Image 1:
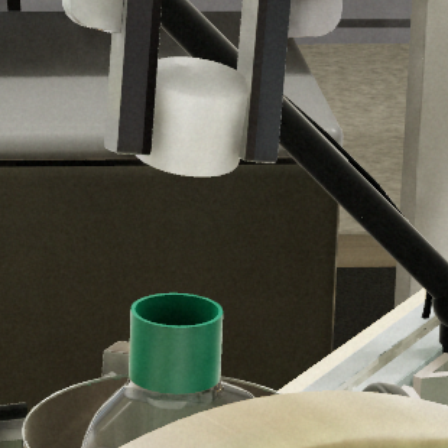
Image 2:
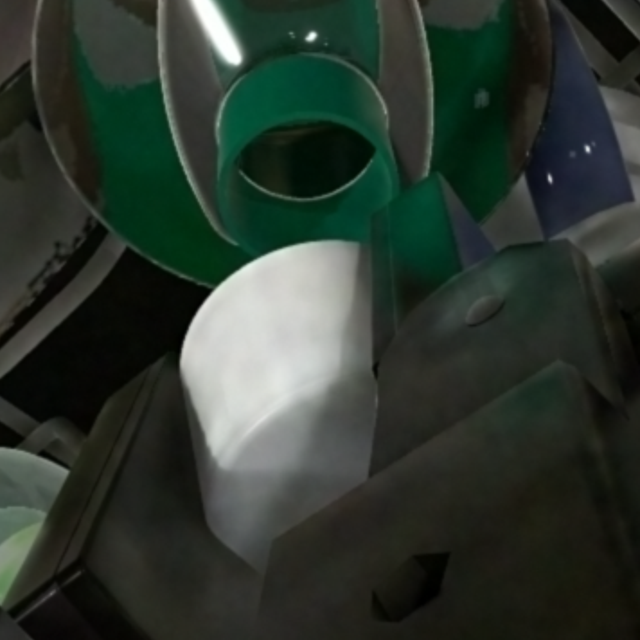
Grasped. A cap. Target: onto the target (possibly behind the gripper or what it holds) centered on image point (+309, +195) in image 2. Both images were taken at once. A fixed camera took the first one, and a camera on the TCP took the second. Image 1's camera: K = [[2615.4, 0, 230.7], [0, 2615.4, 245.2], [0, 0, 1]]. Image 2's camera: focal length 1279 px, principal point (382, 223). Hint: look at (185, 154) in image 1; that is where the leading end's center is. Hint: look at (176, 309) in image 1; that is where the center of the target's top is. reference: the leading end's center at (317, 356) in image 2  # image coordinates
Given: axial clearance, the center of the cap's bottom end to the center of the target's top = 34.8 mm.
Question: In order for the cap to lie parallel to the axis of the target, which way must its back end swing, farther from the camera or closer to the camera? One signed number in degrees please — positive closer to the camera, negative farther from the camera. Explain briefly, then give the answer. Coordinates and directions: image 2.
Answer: If it were straight, the cap would be seen about 36° from end-on
It's seen about 38° from end-on
Its back end leans 38 - 36 = 2° farther from the camera, so its leading end points closer to the camera
Answer: +2

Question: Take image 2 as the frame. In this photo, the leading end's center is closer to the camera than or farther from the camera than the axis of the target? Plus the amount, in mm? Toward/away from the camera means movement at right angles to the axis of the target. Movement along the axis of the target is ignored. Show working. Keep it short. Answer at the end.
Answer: Image 2: leading end at (317, 356), target at (309, 195)
Image 1: leading end at (185, 154), target at (176, 309)
Let g be the gap along the axis, d the offset away from image 2's camera, and s the offset to the right in image 2
s ≈ -0.4 mm
In image 2 it looks 13.8 mm out along the axis: 0.48 g + 0.88 d = 13.8
In image 1 it looks 33.4 mm out along the axis: 0.93 g - 0.34 d - 0.15 s = 33.4
Solving: g = 34.7 mm, d = -3.2 mm
Answer: 3.2 mm closer

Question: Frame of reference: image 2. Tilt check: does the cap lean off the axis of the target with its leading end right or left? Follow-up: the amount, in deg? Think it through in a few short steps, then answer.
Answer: Leading end at (317, 356)
10 mm back along its center line: (340, 430)
If it were straight, that would be at (322, 430)
The difference has a component of 18.4 px right
At about 12.67 px/mm, that's 18.4 / 12.67 = 1.5 mm
Its back end leans asin(1.5 / 10) = 9° that way, so its leading end points left
Answer: 9 deg left
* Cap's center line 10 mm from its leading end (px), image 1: (192, 111)
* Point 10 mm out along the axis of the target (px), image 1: (178, 266)
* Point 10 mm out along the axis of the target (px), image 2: (312, 240)
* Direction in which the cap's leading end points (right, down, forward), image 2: [-0.23, -0.50, 0.84]
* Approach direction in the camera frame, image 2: [-0.09, -0.49, 0.87]
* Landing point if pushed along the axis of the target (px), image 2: (303, 170)
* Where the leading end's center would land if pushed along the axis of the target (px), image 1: (181, 304)
